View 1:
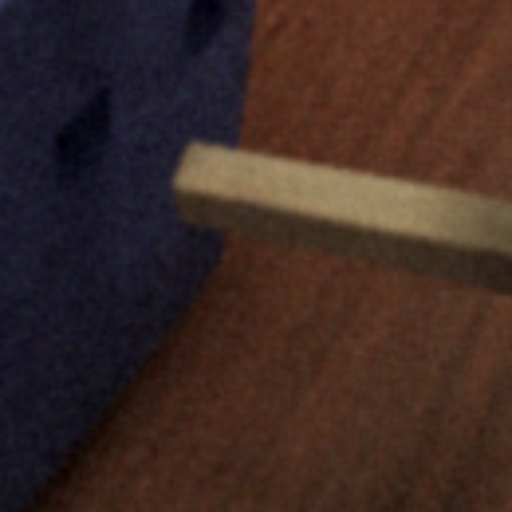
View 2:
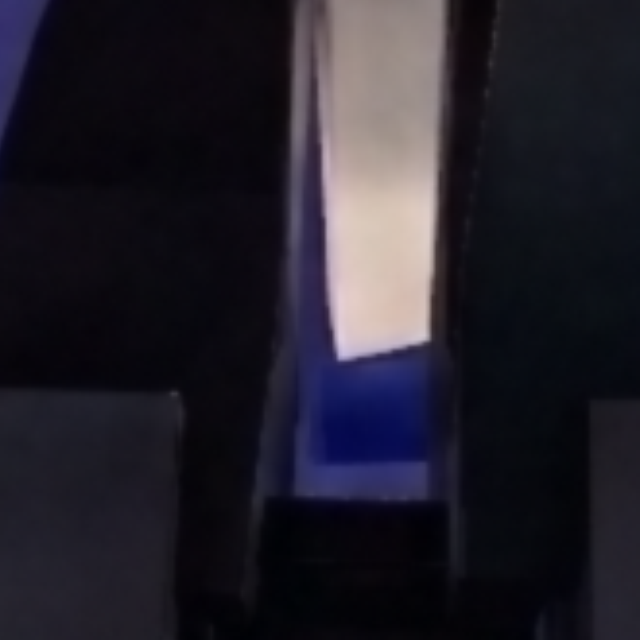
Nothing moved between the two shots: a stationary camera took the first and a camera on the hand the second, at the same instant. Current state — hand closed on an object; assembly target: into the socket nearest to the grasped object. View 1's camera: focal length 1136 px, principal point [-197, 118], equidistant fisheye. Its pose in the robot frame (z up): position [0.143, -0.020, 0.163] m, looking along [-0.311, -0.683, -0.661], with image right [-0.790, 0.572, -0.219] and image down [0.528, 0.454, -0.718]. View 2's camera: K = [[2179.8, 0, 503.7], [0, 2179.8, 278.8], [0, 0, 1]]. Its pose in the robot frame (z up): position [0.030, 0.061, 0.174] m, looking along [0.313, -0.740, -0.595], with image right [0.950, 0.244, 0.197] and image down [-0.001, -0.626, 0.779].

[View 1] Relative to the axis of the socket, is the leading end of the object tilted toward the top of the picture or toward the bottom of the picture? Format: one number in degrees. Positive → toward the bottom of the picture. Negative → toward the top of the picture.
10
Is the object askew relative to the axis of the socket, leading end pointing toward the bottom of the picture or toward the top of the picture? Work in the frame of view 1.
down
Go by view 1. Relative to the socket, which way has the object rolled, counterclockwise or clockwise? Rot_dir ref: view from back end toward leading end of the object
counterclockwise
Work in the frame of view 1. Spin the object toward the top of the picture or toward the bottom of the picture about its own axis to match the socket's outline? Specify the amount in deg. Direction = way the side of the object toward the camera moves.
8 deg up
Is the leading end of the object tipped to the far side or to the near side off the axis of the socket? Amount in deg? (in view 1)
9 deg to the far side
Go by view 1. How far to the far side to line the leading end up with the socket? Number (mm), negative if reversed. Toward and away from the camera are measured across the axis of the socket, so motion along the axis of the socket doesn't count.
0.1
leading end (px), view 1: [180, 180]
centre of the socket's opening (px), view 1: [84, 141]
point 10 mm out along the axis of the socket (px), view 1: [159, 171]
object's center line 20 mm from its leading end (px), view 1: [345, 210]
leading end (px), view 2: [378, 324]
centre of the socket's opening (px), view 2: [379, 411]
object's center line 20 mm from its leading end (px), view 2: [375, 220]
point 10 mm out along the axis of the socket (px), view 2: [377, 343]
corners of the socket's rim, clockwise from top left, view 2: [306, 364], [449, 360], [454, 461], [306, 465]
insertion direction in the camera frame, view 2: [-0.03, 0.61, 0.79]
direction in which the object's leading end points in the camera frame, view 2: [-0.04, 0.40, 0.91]
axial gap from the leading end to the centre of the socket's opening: 12.8 mm
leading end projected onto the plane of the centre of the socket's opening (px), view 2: [380, 412]
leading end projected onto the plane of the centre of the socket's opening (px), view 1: [84, 141]
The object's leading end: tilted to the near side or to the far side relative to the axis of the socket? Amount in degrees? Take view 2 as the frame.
14 deg to the far side
